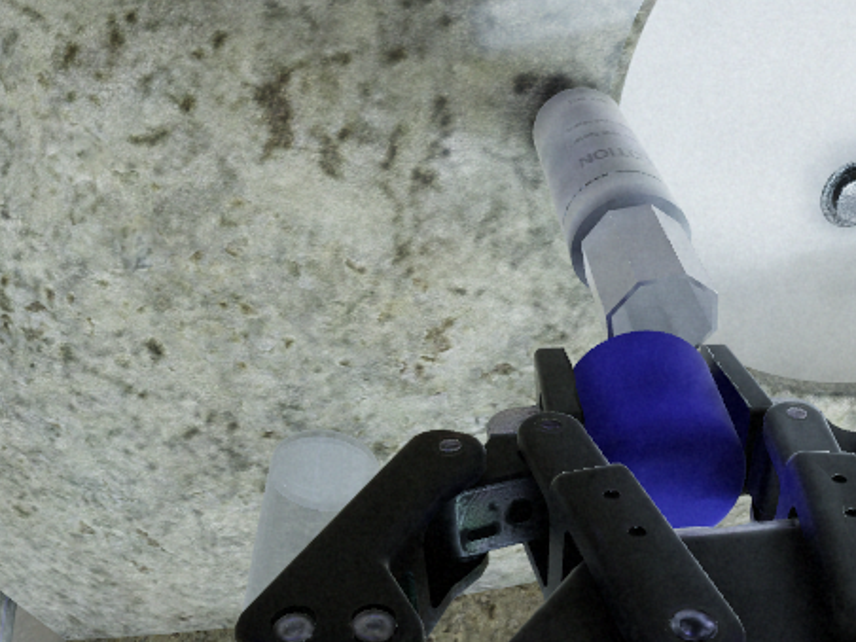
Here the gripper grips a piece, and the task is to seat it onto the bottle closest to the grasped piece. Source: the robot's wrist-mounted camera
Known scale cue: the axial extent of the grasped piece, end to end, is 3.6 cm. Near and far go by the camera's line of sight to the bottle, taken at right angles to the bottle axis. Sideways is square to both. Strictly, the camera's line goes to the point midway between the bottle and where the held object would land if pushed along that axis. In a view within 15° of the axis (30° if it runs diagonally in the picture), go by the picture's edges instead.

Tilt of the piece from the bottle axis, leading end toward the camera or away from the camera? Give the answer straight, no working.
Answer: Away

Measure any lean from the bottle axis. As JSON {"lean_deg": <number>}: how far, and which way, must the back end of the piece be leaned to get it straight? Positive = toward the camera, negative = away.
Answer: {"lean_deg": -11}

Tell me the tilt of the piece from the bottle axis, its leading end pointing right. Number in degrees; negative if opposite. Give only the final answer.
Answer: 0

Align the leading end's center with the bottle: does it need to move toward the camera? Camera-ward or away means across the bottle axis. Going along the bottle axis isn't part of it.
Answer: Yes

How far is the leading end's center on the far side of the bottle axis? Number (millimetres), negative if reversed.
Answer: +5.4
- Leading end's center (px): (638, 396)
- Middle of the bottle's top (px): (663, 323)
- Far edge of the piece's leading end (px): (658, 448)
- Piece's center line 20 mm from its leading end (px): (654, 450)
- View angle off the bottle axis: 43°
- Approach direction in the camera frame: [-0.09, -0.68, 0.73]
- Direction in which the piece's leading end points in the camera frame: [-0.01, -0.55, 0.84]
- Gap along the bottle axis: 14.5 mm
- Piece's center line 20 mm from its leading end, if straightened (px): (658, 461)
